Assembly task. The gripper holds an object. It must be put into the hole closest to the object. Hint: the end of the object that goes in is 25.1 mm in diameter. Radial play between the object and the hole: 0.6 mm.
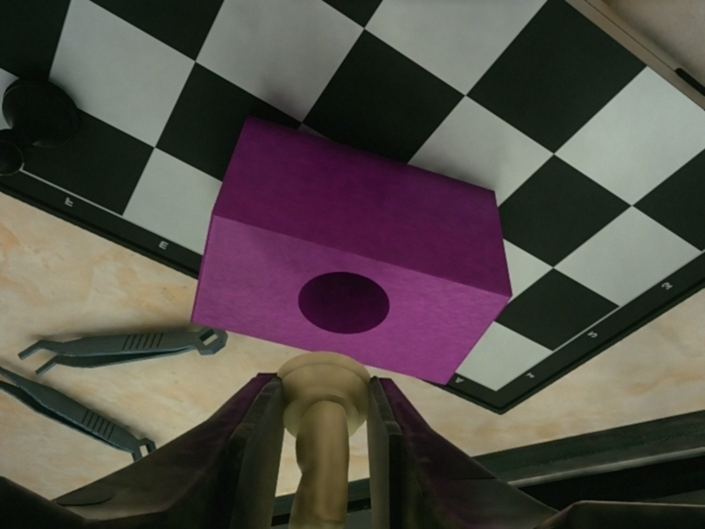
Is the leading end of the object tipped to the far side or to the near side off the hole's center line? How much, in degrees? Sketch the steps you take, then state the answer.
Leading end at x=323, y=386
30 mm back along its center line: x=318, y=493
If it were straight, that would be at x=309, y=505
The difference has a component of 10.4 px to the near side
At about 2.11 px/mm, that's 10.4 / 2.11 = 4.9 mm
Its back end leans asin(4.9 / 30) = 9° that way, so its leading end points to the far side
So: 9° to the far side

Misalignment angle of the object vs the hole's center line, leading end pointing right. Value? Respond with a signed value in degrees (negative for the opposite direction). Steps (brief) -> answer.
Leading end at x=323, y=386
30 mm back along its center line: x=318, y=493
If it were straight, that would be at x=309, y=505
The difference has a component of 7.7 px right
At about 4.76 px/mm, that's 7.7 / 4.76 = 1.6 mm
Its back end leans asin(1.6 / 30) = 3° that way, so its leading end points left
So: -3

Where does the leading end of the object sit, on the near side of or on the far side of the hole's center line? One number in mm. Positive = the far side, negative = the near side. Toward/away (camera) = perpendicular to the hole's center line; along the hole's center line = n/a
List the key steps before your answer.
Leading end at x=323, y=386, hole at x=343, y=304
Gap along the axis ≈ 29.9 mm
Pushed straight in, it lands at x=333, y=298
Its miss has a component of 5.0 px to the near side
Scale that way ≈ 2.36 px/mm
Offset = 5.0 / 2.36 = 2.1 mm
So: -2.1

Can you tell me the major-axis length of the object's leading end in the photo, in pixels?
101

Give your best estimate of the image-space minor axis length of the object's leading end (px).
71

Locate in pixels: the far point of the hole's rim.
x=340, y=333

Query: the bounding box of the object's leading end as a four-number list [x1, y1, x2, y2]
[272, 349, 373, 420]

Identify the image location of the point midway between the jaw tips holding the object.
x=323, y=371

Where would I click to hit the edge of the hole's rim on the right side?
x=389, y=309

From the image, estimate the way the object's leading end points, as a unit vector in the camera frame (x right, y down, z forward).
[0.00, -0.57, 0.82]

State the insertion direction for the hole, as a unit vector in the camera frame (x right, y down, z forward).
[0.07, -0.69, 0.72]

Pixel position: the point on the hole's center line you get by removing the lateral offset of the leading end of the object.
x=334, y=392
